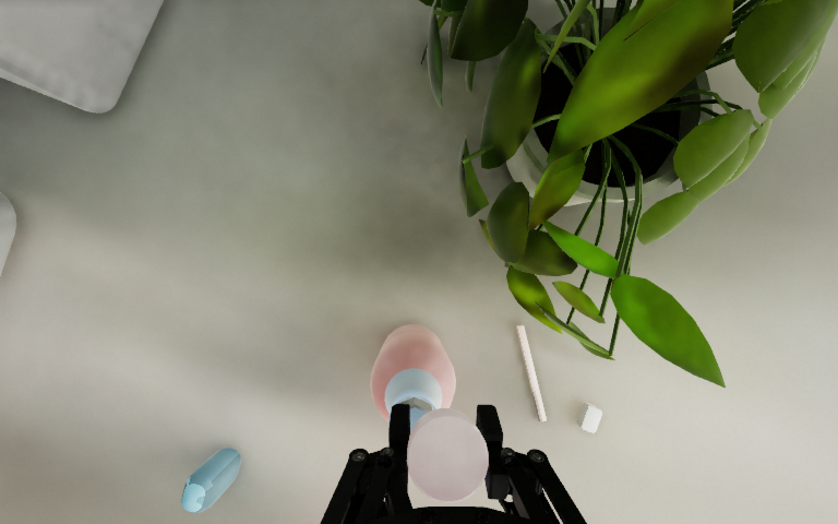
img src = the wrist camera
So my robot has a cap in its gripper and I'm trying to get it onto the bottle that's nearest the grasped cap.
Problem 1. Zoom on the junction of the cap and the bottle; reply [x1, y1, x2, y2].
[340, 320, 530, 510]
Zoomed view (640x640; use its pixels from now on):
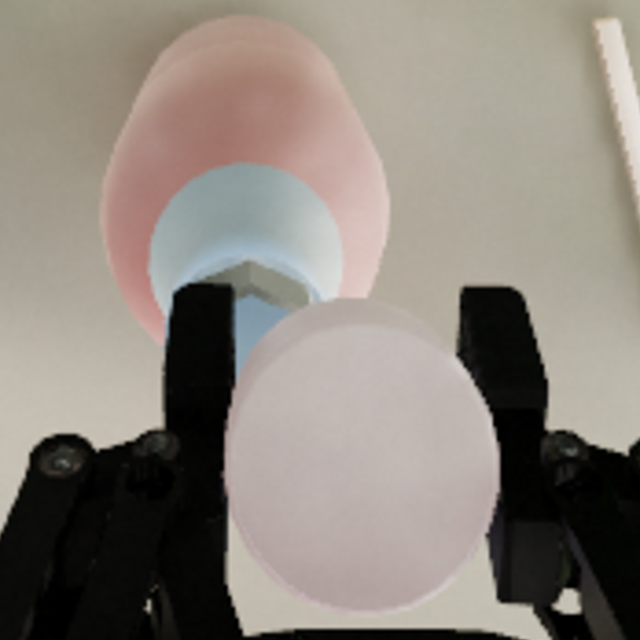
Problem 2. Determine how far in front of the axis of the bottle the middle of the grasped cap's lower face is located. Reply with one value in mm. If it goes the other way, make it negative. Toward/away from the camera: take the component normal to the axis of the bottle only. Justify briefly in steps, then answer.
Leading end at (352, 429), bottle at (248, 372)
Gap along the axis ≈ 32.3 mm
Pushed straight on, it lands at (333, 337)
Its miss has a component of 24.4 px toward the viewer
Scale that way ≈ 7.13 px/mm
Offset = 24.4 / 7.13 = 3.4 mm
=> +3.4
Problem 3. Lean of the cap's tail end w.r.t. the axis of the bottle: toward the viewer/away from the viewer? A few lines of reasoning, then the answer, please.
If it were straight, the cap would be seen about 22° from end-on
It's seen about 13° from end-on
Its tail end leans 22 - 13 = 9° toward the viewer, so its leading end points away from the viewer
=> toward
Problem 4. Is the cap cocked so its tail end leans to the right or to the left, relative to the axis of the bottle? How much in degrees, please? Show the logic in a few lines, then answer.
Leading end at (352, 429)
10 mm back along its center line: (358, 451)
If it were straight, that would be at (360, 465)
The difference has a component of 0.3 px to the left
At about 8.93 px/mm, that's 0.3 / 8.93 = 0.0 mm
Its tail end leans asin(0.0 / 10) = 0° that way
=> 0 degrees
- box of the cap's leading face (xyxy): [227, 297, 477, 567]
